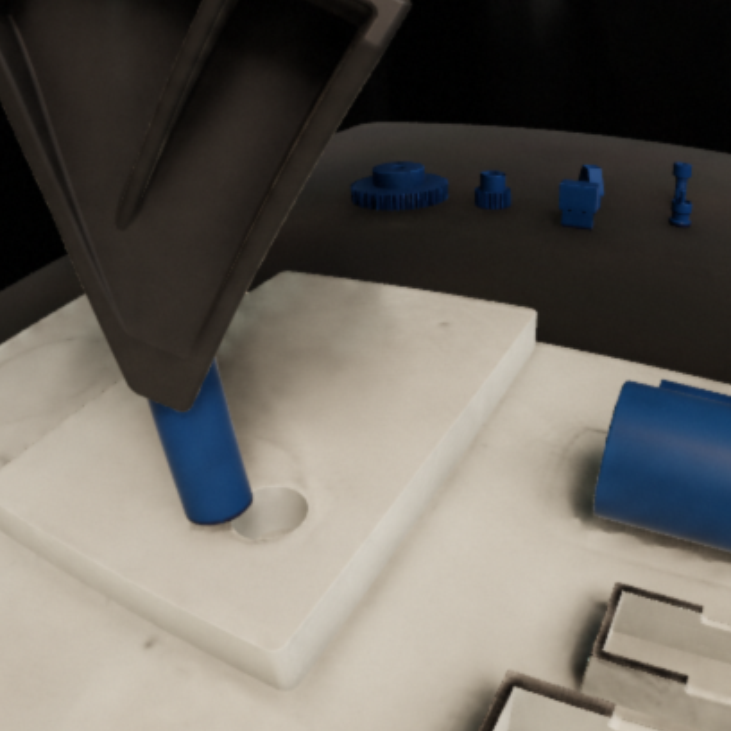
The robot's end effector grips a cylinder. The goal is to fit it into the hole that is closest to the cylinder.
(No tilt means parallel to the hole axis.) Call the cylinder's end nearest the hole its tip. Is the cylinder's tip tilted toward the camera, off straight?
Yes.

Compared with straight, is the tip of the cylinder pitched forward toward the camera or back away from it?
The tip is pitched forward toward the camera.

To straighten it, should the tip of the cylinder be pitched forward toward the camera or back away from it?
The tip should be pitched back away from the camera.

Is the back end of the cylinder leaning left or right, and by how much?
Left, 2°

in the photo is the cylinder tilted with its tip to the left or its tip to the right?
right

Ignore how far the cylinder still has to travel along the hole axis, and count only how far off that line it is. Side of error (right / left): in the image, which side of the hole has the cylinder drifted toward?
Left
